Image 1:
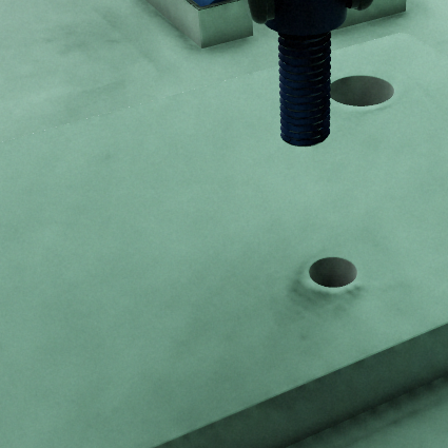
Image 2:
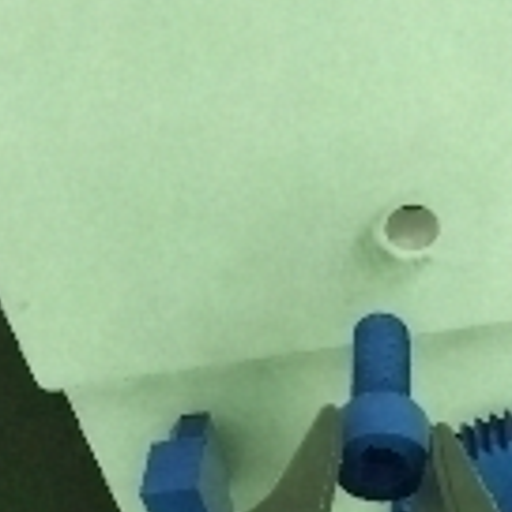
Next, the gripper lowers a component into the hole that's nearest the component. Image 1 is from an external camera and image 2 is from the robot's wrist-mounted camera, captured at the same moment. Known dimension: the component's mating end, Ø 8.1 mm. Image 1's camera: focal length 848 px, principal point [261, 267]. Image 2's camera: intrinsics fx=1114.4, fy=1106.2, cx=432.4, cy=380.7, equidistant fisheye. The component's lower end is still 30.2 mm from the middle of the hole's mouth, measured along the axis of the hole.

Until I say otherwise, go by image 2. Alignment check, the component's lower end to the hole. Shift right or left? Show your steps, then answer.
Leading end at [381, 334], hole at [412, 228]
Gap along the axis ≈ 30.2 mm
Pushed straight in, it lands at [381, 227]
Its miss has a component of 30.6 px left
Scale that way ≈ 6.02 px/mm
Offset = 30.6 / 6.02 = 5.1 mm
Answer: right
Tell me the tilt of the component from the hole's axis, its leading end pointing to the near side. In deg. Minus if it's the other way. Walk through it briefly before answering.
If it were straight, the component would be seen about 36° from end-on
It's seen about 37° from end-on
Its rear end leans 37 - 36 = 1° to the far side, so its leading end points to the near side
Answer: 1
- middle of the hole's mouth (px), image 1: [333, 271]
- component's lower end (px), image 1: [305, 135]
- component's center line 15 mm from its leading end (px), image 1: [304, 50]
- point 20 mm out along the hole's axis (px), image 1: [334, 182]
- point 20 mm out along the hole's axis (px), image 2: [415, 295]
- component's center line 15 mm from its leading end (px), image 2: [381, 401]
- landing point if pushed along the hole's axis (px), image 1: [307, 276]
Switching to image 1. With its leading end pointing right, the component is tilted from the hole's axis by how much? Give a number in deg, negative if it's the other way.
0
